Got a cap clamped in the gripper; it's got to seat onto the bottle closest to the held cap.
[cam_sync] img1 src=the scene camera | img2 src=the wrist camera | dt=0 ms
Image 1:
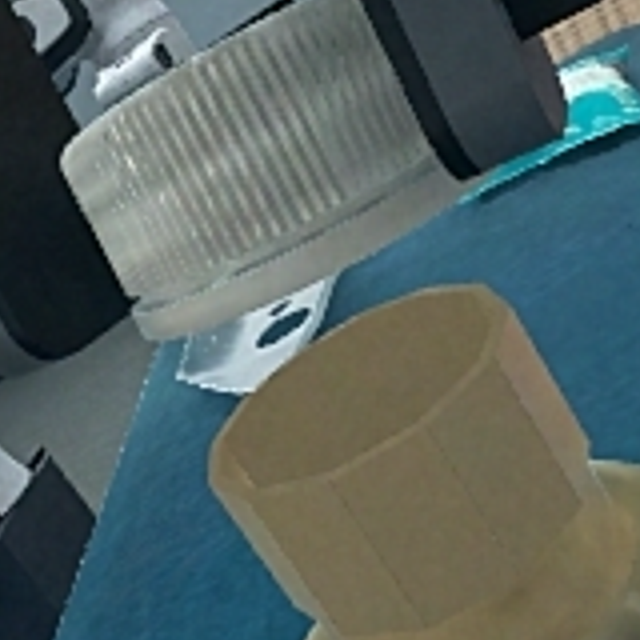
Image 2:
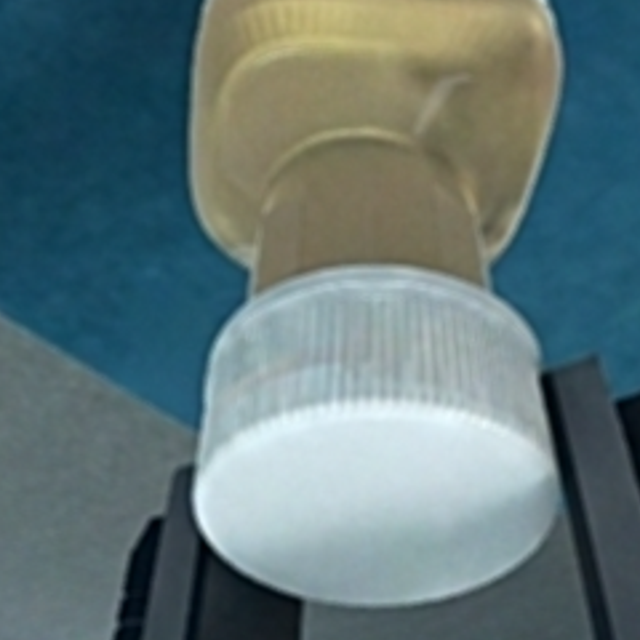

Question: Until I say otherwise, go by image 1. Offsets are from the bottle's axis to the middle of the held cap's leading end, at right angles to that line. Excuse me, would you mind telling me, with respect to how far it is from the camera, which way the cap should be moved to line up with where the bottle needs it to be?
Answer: Nearer the camera
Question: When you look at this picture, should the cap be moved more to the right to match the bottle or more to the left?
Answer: left
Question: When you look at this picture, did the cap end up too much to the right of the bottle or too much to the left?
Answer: right
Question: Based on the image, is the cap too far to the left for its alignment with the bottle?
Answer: No
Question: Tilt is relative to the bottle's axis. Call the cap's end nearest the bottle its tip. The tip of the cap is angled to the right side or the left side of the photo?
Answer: It is angled to the left side.
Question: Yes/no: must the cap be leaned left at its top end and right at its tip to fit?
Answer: yes
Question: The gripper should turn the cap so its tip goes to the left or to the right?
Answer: So the tip goes to the right.
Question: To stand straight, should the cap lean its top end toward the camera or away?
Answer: toward
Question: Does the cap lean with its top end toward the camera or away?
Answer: away
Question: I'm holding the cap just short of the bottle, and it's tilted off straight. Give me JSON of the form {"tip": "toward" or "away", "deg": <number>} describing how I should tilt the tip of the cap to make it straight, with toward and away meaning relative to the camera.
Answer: {"tip": "away", "deg": 5}
